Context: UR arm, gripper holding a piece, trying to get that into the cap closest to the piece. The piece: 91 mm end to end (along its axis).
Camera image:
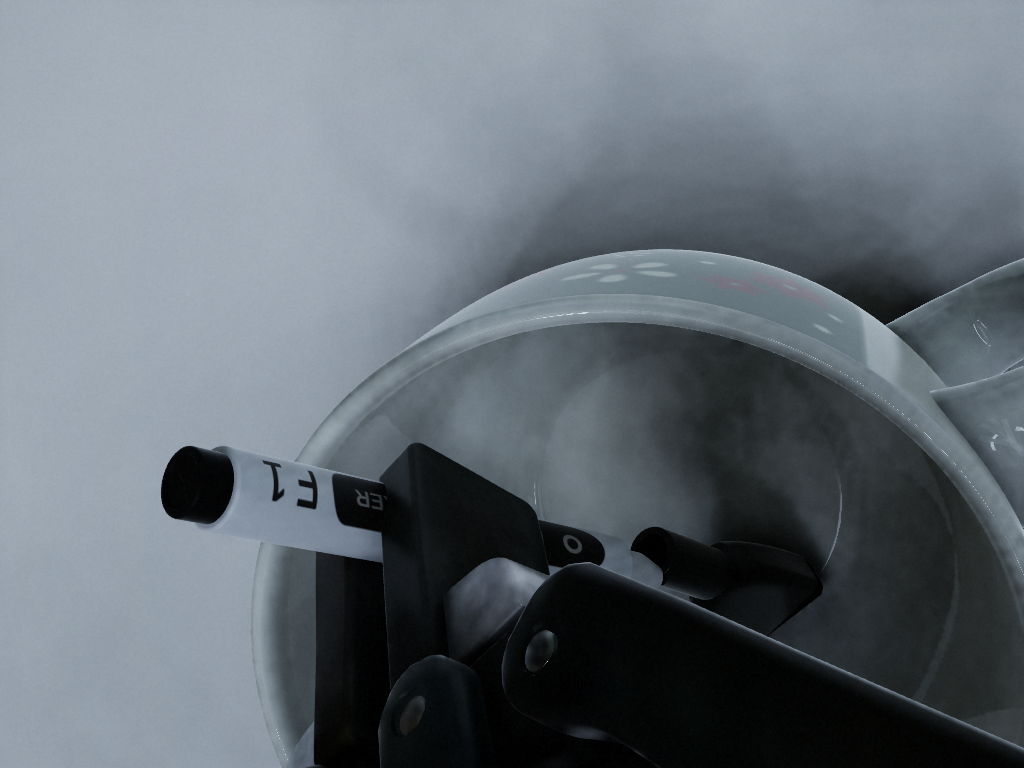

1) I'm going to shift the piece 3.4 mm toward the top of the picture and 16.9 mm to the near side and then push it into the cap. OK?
Not yet. That move goes the wrong way. Tilt the piece's back end 4° toward the top of the picture, pivoting on its leading end. Shift the piece 3.4 mm toward the top of the picture and 16.9 mm to the far side. Then push it straight in.
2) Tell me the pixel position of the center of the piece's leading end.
(667, 580)
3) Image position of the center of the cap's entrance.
(650, 553)
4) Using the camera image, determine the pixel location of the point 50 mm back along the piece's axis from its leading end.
(447, 535)
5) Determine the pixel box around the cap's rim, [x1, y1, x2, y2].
[634, 533, 667, 574]
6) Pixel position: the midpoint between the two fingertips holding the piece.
(428, 519)
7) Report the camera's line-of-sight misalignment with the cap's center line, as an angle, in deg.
38°
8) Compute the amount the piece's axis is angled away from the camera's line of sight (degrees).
36°
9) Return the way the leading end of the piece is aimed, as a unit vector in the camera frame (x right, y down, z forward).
[0.68, 0.23, 0.70]
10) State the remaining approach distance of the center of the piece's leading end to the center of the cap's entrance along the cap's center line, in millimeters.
15.1 mm
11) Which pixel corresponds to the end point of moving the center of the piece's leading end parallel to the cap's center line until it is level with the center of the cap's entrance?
(719, 597)
